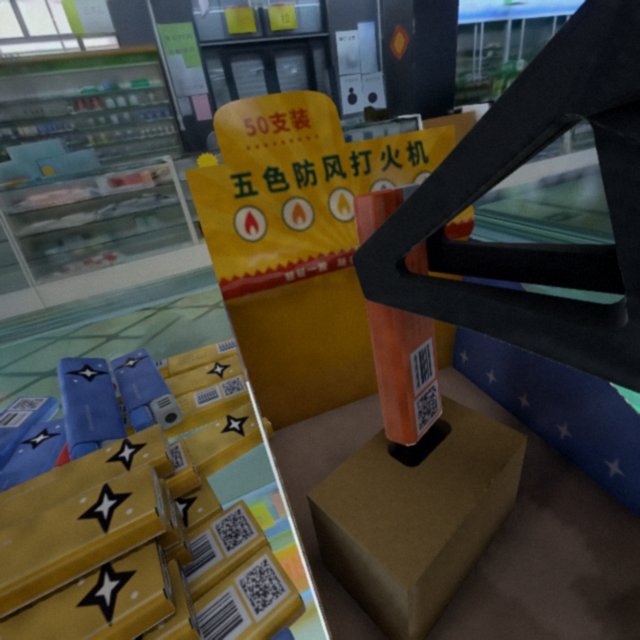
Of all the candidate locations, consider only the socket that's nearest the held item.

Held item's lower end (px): (414, 424)
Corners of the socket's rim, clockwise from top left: (382, 450), (425, 410), (456, 427), (413, 471)
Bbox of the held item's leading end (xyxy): [381, 403, 445, 448]
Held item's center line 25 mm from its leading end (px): (407, 361)
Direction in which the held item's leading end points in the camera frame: [0.18, 0.94, 0.30]
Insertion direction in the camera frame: [0.13, 0.86, 0.48]
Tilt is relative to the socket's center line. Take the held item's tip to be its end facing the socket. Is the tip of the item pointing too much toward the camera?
Yes
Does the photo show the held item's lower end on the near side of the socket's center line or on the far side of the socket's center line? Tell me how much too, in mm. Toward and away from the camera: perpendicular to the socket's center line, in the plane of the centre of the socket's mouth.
Far side, 2.6 mm
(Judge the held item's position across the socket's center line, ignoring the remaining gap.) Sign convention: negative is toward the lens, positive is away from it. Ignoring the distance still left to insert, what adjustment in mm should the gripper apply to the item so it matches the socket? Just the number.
-2.6
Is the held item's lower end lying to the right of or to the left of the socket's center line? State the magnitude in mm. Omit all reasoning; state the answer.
Left, 1.8 mm
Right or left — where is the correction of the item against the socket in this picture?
Right
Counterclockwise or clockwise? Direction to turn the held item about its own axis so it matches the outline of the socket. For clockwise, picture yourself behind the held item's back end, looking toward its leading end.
Clockwise
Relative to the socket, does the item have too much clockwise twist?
No.
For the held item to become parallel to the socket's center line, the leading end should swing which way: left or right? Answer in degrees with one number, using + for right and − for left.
-5
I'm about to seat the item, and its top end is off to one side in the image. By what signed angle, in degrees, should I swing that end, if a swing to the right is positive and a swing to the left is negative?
5°
